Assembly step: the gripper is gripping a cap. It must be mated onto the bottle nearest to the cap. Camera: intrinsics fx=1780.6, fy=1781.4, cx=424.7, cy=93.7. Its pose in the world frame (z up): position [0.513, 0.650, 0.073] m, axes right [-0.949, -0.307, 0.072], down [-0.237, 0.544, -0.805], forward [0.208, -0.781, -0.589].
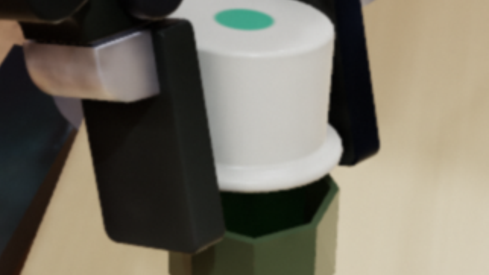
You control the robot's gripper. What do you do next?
Swing the cap's top 3 deg left and 14 deg closer to the camera, pivoting on its bottom. Move the cap 3 mm right and 3 mm closer to the camera. Then guide it straight on.
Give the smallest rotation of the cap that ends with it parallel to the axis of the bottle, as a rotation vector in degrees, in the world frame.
[-14, -2, 0]
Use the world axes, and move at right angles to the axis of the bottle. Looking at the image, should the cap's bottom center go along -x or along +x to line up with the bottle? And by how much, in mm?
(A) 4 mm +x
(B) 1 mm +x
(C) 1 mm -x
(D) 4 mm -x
D
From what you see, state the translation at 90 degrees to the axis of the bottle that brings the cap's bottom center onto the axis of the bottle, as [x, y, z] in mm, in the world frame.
[-3.9, 1.3, 0.0]
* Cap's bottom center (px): [236, 147]
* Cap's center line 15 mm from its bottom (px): [241, 66]
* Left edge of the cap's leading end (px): [128, 141]
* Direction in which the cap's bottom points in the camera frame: [-0.10, 0.92, 0.38]
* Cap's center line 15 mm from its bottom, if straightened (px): [236, 76]
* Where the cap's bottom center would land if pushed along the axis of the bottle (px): [235, 178]
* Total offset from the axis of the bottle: 4 mm
